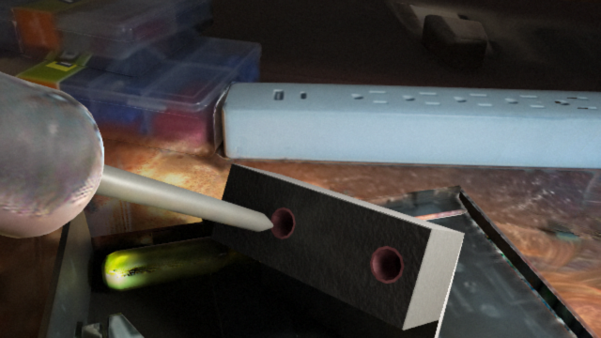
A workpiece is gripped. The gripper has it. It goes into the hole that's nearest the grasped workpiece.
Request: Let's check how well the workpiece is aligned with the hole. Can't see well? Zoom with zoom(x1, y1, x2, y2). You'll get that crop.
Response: zoom(180, 170, 310, 300)
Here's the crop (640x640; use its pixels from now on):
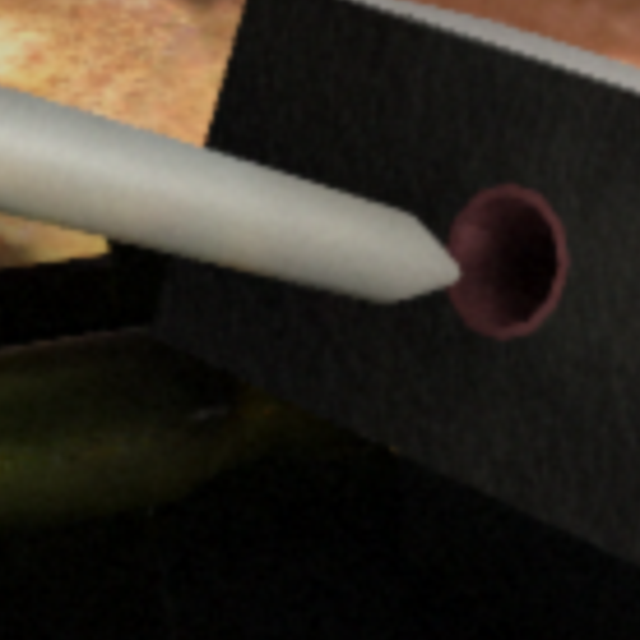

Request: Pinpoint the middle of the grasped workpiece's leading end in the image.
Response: (448, 273)

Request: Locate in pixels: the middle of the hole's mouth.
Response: (505, 261)

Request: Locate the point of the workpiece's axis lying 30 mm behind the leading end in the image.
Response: (185, 194)

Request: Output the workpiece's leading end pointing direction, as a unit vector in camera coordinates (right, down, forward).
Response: [0.38, 0.23, 0.89]

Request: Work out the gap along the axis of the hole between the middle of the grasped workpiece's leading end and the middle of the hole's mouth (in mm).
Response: 3.7 mm

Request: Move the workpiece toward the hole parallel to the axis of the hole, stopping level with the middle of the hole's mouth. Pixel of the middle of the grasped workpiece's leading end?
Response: (484, 276)

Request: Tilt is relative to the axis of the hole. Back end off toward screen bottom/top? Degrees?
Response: Toward screen top, 5°

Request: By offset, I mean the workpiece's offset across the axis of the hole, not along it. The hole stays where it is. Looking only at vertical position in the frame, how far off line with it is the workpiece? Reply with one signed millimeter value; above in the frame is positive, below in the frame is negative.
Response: -1.0 mm

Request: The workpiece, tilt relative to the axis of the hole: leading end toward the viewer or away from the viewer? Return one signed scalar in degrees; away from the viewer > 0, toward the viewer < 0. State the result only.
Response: 11

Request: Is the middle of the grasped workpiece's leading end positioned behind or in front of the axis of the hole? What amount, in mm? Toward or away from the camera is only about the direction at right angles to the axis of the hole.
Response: behind, 1.5 mm

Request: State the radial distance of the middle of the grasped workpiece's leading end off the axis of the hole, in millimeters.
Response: 1.8 mm

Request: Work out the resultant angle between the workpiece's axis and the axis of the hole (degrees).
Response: 13 degrees
